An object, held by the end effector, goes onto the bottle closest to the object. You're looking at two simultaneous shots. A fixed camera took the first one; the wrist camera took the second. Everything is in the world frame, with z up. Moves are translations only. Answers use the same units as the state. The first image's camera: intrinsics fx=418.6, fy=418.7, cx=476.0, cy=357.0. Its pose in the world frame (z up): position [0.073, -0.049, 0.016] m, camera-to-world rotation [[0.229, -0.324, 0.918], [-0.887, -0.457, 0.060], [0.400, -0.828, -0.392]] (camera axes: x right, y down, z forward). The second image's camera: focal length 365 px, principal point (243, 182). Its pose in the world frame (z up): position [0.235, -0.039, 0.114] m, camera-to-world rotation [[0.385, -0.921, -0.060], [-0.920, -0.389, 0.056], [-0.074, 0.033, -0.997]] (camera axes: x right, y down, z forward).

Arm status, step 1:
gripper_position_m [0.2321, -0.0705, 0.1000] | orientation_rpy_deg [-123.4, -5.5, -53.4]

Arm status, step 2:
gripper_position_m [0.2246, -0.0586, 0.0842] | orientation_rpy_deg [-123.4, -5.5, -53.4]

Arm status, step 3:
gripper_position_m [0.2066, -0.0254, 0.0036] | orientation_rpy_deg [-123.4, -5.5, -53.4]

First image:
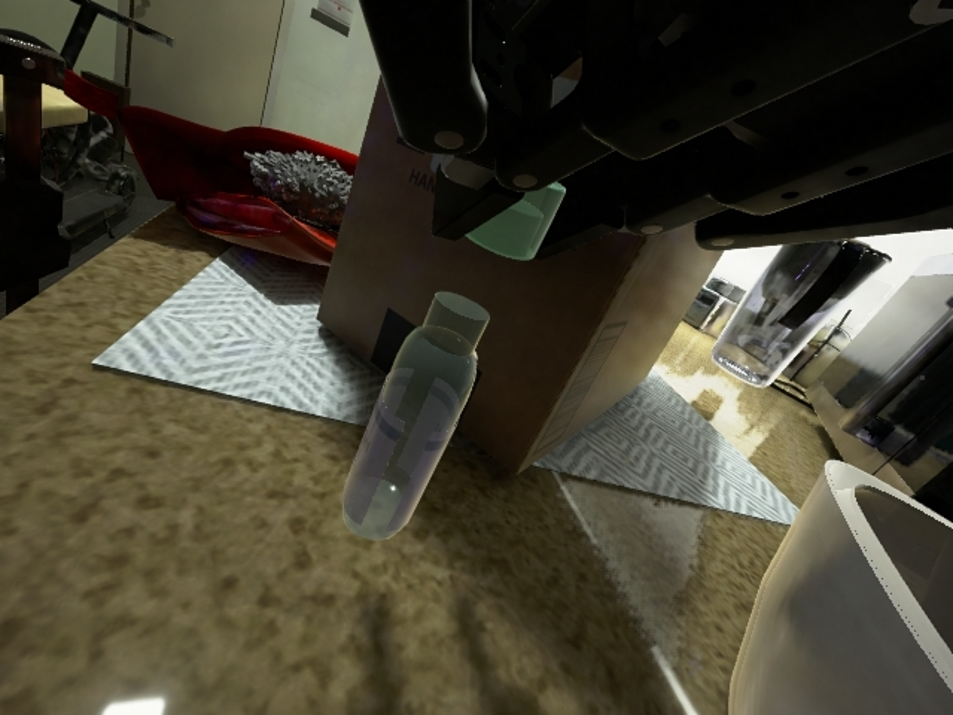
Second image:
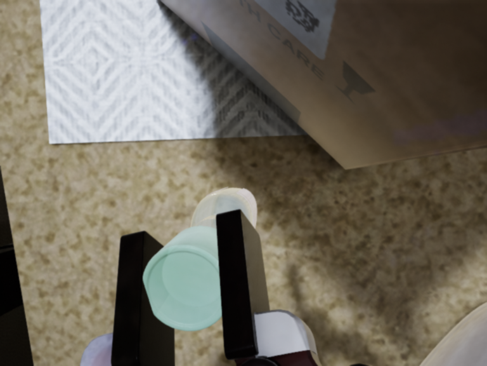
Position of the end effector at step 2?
[0.2246, -0.0586, 0.0842]
